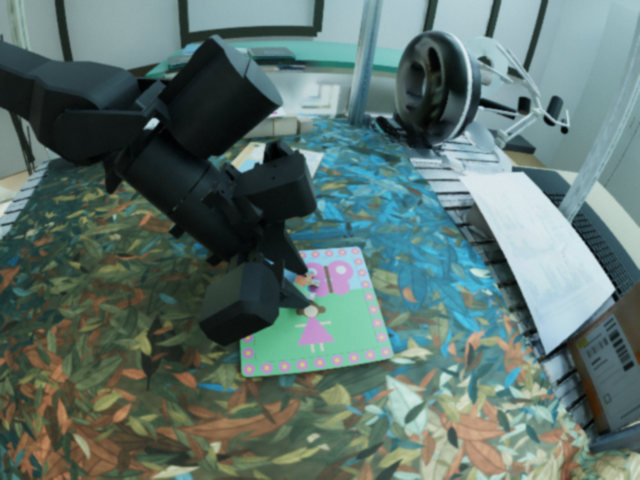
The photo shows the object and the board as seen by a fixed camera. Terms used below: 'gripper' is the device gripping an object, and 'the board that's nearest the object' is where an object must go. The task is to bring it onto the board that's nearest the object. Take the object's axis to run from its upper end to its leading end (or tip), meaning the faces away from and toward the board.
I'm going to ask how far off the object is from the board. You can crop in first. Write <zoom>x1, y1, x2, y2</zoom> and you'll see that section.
<zoom>160, 140, 500, 480</zoom>
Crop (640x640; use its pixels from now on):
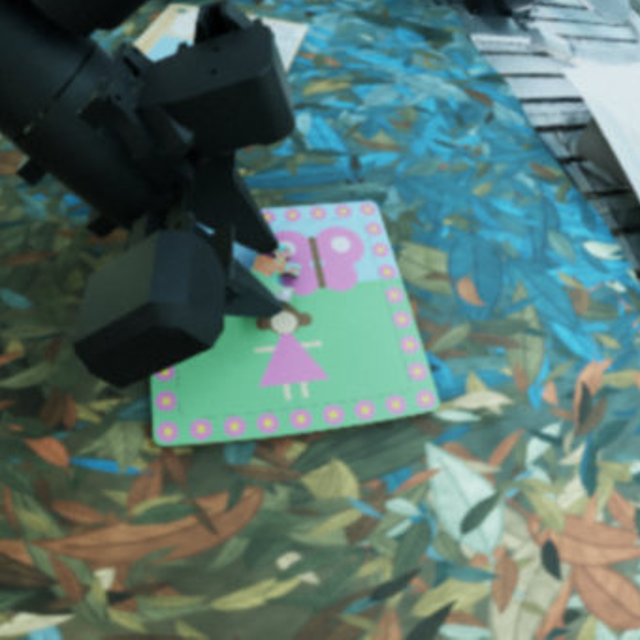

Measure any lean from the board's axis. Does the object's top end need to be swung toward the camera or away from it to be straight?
The top end needs to be swung toward the camera.

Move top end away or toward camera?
toward

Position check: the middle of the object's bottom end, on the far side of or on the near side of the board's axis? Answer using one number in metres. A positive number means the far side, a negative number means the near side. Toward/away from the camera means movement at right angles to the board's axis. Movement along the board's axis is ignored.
0.015

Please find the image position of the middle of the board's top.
(281, 307)

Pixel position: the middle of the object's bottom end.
(272, 280)

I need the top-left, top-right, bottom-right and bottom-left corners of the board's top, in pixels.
(150, 216), (375, 200), (442, 409), (153, 447)

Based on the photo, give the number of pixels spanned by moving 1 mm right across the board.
1.8

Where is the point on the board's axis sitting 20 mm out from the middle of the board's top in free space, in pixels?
(283, 288)

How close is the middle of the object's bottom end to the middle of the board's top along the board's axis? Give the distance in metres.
0.004 m
